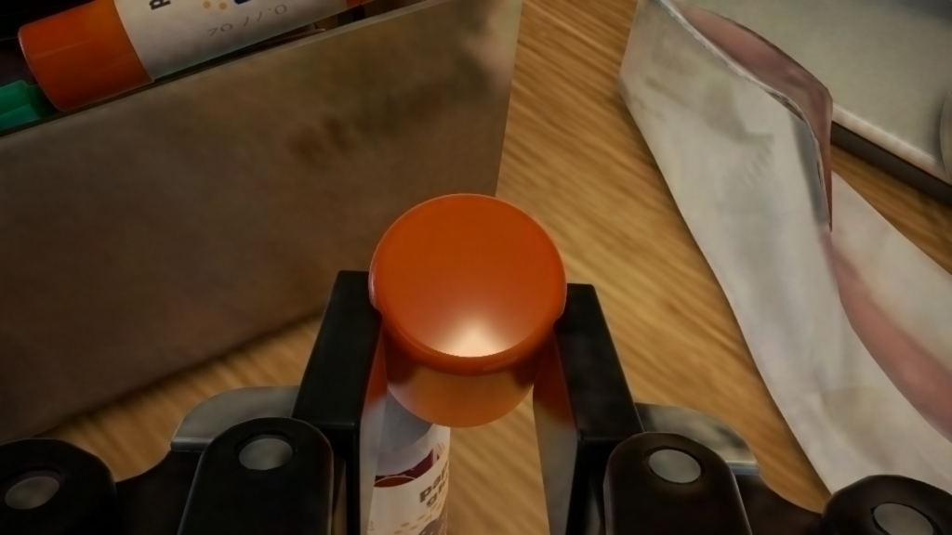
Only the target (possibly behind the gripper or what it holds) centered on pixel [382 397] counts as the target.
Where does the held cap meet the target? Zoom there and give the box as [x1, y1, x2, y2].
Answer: [210, 85, 660, 535]
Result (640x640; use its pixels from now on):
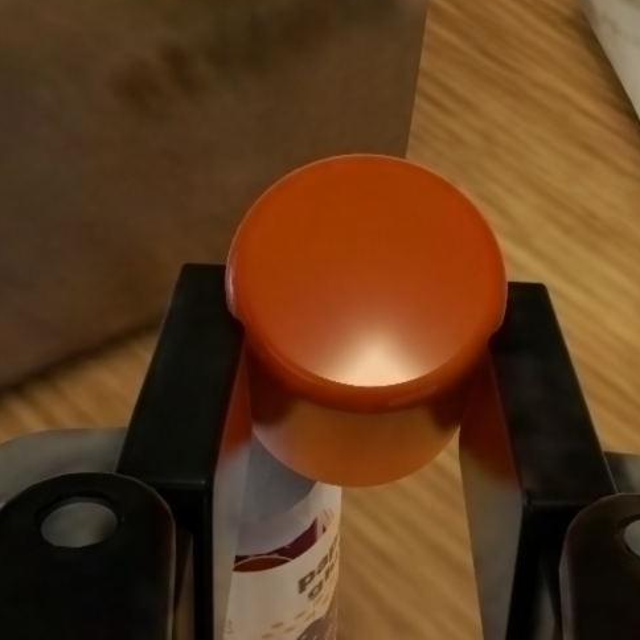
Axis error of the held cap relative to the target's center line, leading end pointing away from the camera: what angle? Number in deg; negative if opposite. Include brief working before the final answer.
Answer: If it were straight, the held cap would be seen about 29° from end-on
It's seen about 19° from end-on
Its top leans 29 - 19 = 10° toward the camera, so its leading end points away from the camera
Answer: 10
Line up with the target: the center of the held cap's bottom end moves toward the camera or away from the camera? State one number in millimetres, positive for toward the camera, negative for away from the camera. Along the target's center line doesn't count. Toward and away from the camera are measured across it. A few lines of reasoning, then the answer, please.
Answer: Leading end at (354, 372), target at (244, 443)
Gap along the axis ≈ 20.1 mm
Pushed straight on, it lands at (349, 450)
Its miss has a component of 9.8 px toward the camera
Scale that way ≈ 7.15 px/mm
Offset = 9.8 / 7.15 = 1.4 mm
Answer: -1.4
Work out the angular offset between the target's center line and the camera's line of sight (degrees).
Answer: 26
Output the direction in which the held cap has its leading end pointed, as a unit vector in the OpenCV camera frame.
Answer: [-0.07, 0.42, 0.91]
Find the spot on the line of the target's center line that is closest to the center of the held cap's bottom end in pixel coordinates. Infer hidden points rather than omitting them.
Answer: (236, 365)
